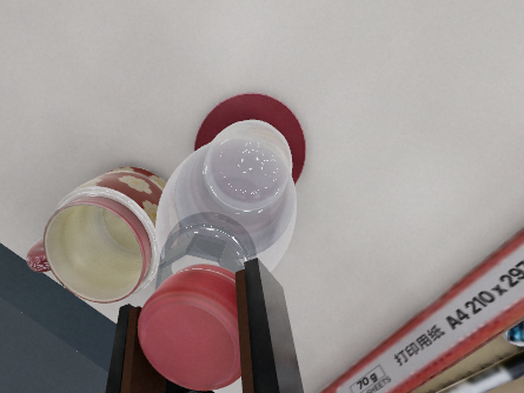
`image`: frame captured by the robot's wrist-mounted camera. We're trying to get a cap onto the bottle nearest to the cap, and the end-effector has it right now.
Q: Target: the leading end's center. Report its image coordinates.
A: (209, 313)

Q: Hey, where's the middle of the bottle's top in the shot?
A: (195, 291)

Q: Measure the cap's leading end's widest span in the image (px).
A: 108 px

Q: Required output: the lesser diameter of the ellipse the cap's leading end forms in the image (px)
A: 90 px

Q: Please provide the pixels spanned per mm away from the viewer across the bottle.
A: 2.8

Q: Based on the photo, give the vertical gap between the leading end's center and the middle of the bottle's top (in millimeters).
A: 6 mm

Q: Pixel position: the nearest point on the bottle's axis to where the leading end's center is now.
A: (191, 300)

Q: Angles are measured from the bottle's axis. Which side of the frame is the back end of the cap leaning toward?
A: Left

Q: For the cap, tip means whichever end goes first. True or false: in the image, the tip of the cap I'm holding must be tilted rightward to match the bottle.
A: False

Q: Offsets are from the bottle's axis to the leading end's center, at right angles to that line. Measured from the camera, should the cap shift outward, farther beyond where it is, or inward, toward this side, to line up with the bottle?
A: Inward

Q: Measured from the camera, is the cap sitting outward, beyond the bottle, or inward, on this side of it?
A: Outward

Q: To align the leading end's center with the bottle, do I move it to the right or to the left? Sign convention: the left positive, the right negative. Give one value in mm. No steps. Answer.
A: 6

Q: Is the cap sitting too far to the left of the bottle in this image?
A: No
